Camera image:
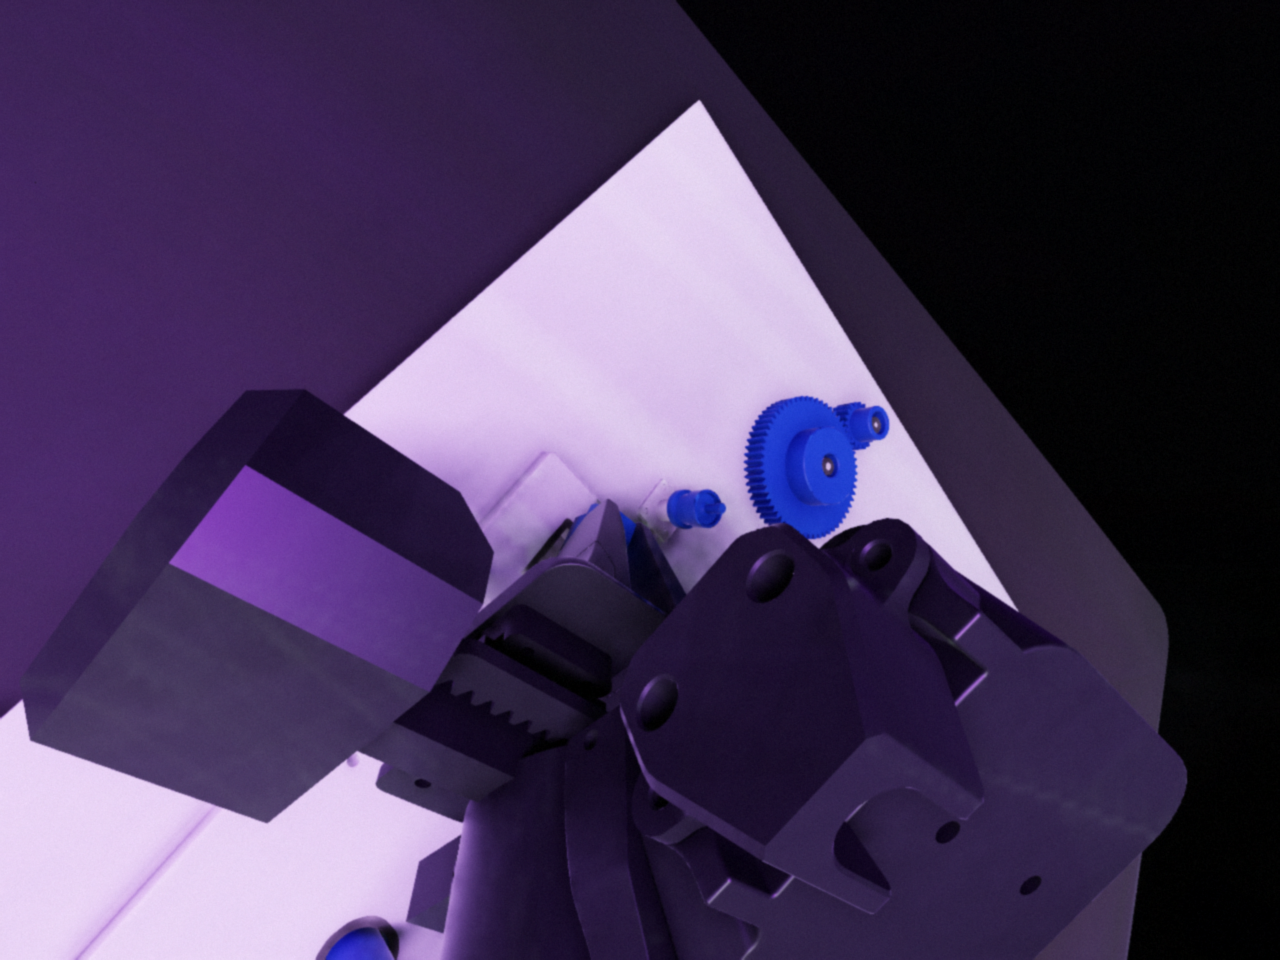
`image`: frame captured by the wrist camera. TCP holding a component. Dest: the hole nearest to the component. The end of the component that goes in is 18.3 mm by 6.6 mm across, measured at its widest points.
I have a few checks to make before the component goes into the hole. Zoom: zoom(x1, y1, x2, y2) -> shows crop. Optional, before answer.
zoom(530, 460, 660, 590)
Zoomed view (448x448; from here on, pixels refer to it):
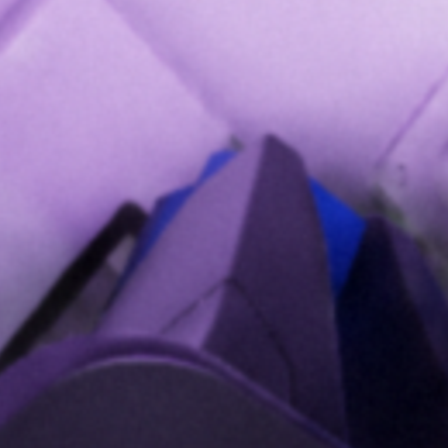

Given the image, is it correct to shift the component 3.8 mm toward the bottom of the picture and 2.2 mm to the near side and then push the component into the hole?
Not yet. Swing the component's tail end 11.0 degrees toward the bottom of the picture and 4.1 degrees to the near side, pivoting on its leading end. Roll it 8.7 degrees clockwise, as seen from its tail end. Then make that move, and push it straight in.

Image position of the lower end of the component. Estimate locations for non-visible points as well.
[146, 294]

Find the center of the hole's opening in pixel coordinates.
[93, 332]

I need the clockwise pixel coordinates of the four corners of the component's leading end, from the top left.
[157, 196], [208, 234], [134, 396], [80, 358]

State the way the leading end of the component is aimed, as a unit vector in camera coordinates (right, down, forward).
[-0.63, 0.24, 0.74]

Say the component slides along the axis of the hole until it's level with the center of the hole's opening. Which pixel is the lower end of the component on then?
[117, 293]
